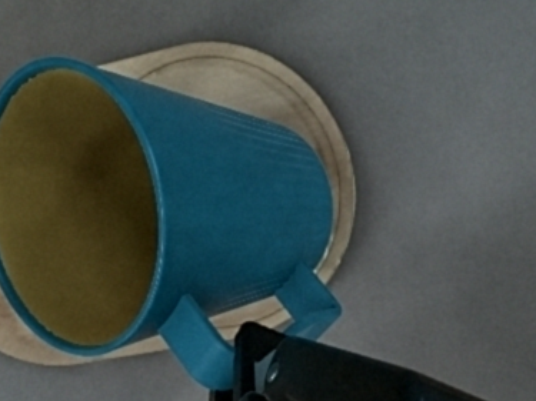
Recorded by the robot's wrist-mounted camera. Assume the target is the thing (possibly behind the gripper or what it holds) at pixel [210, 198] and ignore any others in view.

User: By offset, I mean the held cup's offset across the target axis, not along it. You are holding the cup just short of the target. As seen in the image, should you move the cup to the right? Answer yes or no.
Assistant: No
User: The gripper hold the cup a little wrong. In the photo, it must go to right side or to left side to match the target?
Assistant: Left side
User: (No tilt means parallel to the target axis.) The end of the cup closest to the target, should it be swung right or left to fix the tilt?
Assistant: It should be swung left.
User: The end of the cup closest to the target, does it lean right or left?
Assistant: It leans right.
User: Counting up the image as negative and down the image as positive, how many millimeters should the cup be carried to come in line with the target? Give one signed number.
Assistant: -5.8 mm
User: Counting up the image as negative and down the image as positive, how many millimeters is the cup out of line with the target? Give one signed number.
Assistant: +5.8 mm
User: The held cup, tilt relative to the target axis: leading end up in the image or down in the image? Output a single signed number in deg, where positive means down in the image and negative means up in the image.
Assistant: -1
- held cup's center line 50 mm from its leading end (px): (178, 213)
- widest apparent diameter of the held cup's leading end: 170 px
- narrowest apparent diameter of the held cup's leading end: 134 px
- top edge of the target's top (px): (204, 55)
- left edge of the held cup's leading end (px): (201, 211)
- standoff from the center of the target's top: 26.0 mm
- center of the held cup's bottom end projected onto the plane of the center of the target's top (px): (275, 211)
